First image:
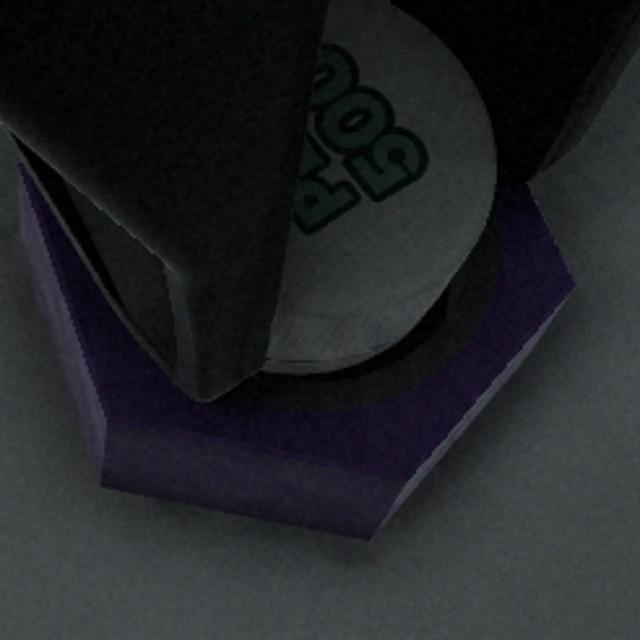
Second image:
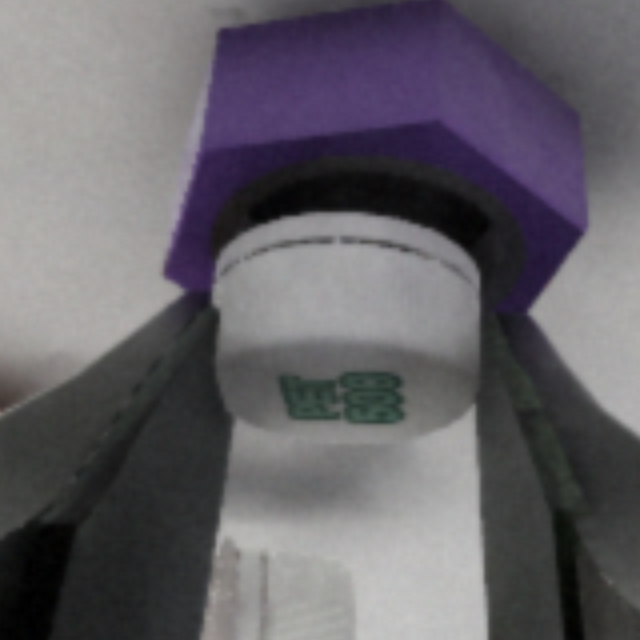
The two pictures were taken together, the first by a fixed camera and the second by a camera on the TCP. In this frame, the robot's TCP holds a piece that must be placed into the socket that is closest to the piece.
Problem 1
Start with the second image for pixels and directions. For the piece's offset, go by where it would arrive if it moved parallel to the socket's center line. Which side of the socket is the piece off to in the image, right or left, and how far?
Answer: Left, 2.1 mm
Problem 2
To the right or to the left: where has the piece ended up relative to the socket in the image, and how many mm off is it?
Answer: To the left, 2.1 mm
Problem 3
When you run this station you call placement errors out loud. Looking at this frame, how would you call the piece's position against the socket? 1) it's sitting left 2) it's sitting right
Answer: 1
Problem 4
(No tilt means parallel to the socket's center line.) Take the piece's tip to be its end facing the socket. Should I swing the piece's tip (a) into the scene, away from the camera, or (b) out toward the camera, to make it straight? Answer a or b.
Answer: a
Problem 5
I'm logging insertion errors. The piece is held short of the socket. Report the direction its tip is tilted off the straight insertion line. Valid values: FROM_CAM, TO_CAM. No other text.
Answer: TO_CAM
